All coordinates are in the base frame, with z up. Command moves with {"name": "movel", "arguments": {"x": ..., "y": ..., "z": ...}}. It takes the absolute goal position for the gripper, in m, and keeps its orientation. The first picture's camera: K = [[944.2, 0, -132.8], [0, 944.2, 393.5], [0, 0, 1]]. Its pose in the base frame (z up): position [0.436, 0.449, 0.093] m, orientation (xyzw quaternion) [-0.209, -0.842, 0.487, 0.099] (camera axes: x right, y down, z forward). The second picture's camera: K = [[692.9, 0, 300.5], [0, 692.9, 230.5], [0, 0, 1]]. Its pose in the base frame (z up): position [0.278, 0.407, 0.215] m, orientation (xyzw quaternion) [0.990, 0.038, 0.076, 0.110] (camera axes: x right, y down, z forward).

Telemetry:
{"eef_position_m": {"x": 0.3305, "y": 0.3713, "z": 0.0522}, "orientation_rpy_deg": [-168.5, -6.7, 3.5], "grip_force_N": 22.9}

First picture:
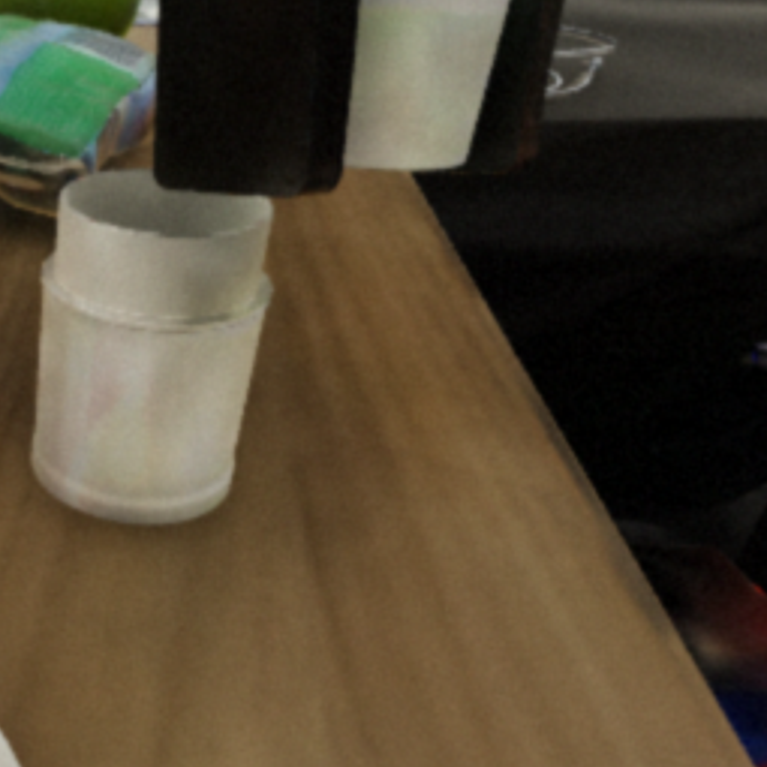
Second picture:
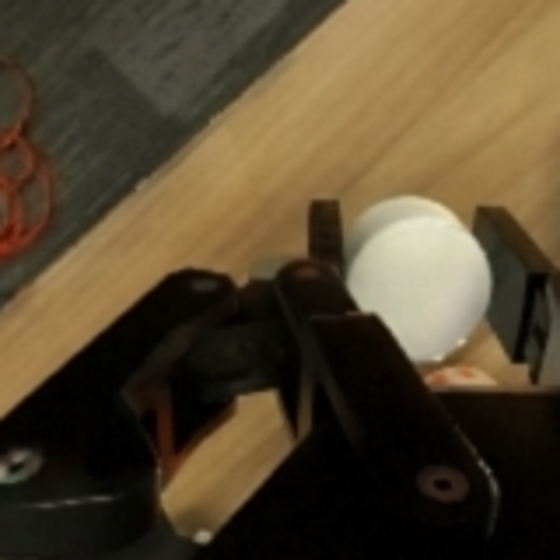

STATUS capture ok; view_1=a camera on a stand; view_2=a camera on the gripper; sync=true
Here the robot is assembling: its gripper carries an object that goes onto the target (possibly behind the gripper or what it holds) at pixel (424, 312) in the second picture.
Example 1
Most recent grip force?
22.9 N

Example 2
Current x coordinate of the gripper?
0.3305
